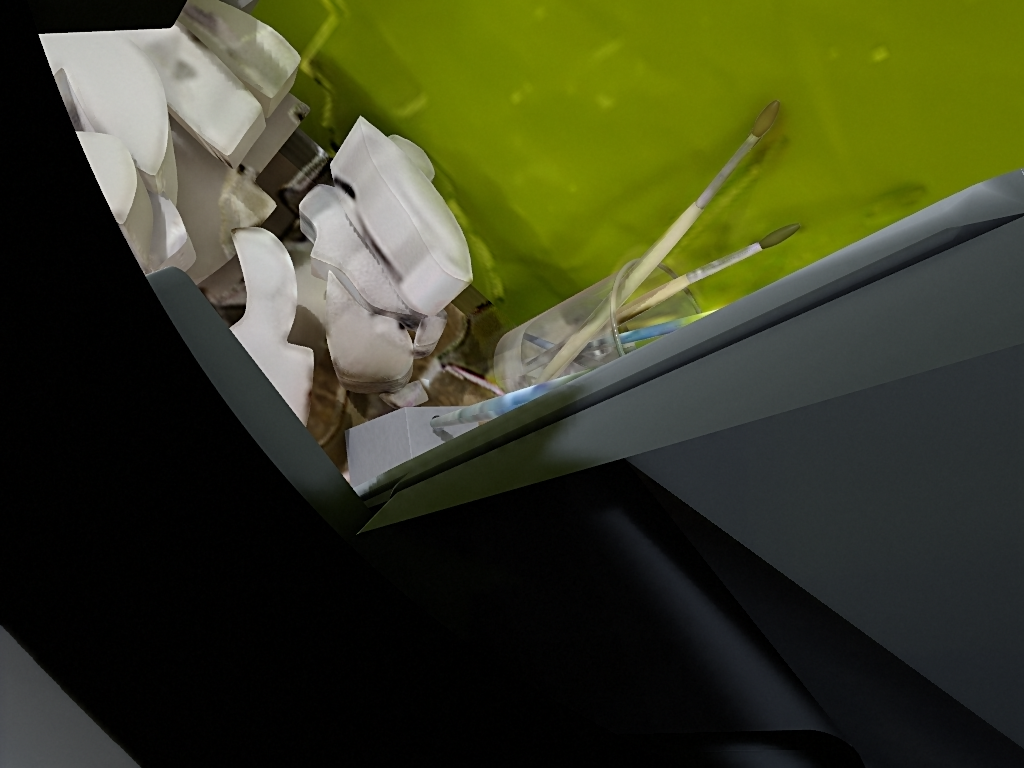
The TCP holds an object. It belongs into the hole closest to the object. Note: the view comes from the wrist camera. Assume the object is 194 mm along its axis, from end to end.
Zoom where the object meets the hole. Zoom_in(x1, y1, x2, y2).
zoom_in(360, 340, 500, 480)
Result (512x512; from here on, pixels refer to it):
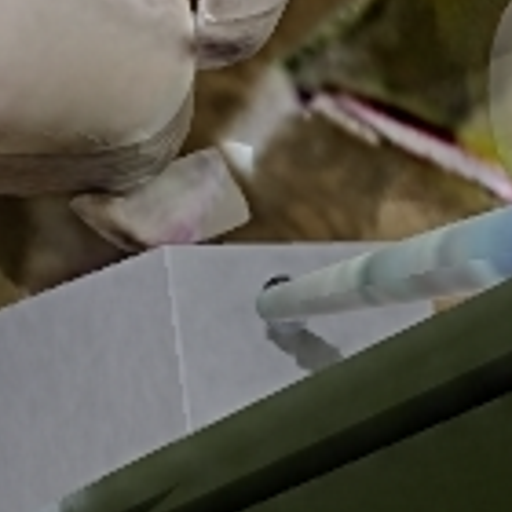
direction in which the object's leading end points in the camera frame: [-0.44, 0.13, 0.89]

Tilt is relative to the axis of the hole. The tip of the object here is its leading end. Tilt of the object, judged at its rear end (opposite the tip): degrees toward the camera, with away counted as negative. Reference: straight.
17°
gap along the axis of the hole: 3.4 mm
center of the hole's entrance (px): [285, 305]

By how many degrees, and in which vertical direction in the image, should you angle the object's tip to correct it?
2° down
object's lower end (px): [272, 305]

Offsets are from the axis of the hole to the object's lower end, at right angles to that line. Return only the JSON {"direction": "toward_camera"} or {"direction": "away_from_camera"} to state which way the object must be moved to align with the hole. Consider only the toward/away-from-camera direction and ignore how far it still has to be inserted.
{"direction": "away_from_camera"}

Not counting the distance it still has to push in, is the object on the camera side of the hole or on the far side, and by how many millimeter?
On the camera side, 4.2 mm.
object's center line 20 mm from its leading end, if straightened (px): [395, 264]
